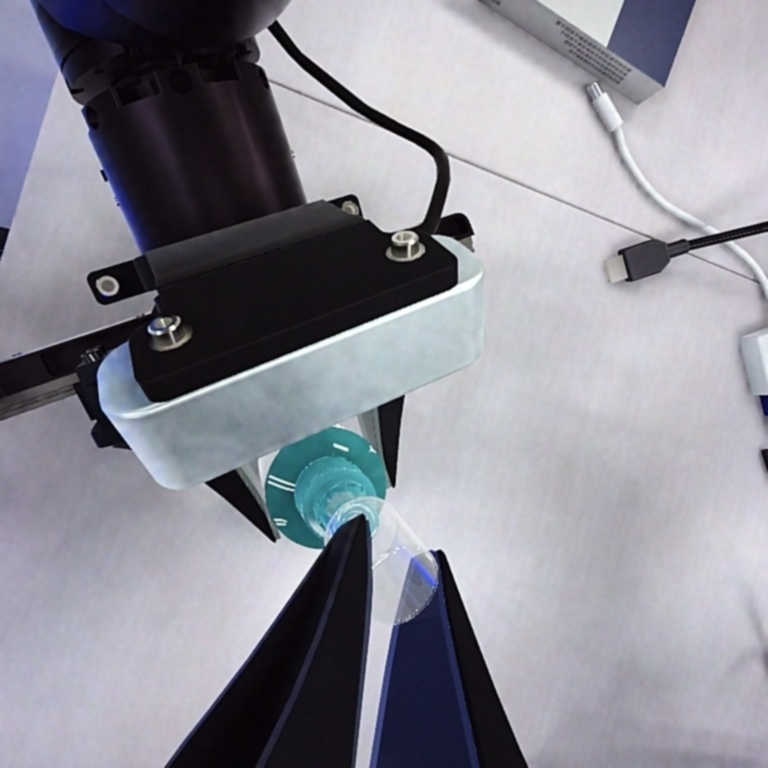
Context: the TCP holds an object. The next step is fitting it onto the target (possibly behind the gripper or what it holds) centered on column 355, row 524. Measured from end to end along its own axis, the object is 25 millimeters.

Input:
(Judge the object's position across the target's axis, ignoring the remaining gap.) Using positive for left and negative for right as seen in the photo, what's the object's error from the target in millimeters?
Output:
+0.9 mm
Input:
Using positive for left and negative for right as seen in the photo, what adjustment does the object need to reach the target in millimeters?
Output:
-0.9 mm
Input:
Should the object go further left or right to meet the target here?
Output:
right
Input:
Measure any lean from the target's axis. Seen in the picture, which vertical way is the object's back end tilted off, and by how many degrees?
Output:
Down, 10°
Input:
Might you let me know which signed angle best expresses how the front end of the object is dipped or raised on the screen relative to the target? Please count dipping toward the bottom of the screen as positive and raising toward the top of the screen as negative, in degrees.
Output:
-10°
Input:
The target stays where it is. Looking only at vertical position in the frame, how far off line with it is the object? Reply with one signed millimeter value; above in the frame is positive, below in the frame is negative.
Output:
+1.4 mm
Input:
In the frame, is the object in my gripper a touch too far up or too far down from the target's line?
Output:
up
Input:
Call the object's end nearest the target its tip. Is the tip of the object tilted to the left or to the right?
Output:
The tip is tilted to the left.
